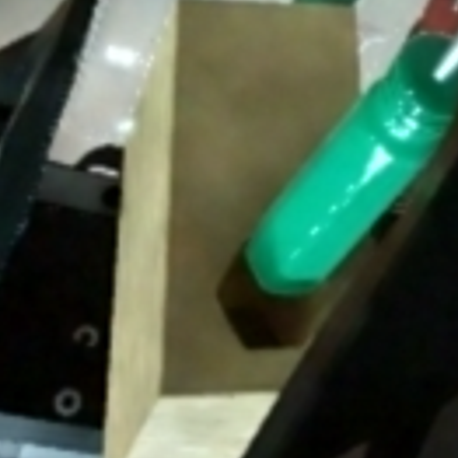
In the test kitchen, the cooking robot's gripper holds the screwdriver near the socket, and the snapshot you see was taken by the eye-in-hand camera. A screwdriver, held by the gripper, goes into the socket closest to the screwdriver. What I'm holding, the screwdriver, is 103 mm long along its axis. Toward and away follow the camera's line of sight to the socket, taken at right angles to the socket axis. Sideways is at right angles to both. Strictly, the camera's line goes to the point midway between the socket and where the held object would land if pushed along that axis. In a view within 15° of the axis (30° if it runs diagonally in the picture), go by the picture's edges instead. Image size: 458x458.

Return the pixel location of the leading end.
(281, 260)
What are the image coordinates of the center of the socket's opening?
(273, 291)
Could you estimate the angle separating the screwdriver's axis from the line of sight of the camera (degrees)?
29
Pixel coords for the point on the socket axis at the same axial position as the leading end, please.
(279, 283)
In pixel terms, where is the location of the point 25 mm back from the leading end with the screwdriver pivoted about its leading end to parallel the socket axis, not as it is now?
(329, 180)
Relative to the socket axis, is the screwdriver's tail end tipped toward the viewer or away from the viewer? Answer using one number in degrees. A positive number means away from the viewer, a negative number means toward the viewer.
4
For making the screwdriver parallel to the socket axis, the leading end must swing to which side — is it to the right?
yes
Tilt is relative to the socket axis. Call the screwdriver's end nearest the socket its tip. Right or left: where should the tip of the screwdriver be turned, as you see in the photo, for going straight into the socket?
right
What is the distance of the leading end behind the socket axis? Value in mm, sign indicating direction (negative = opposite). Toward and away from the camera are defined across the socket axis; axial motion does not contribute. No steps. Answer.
2.7
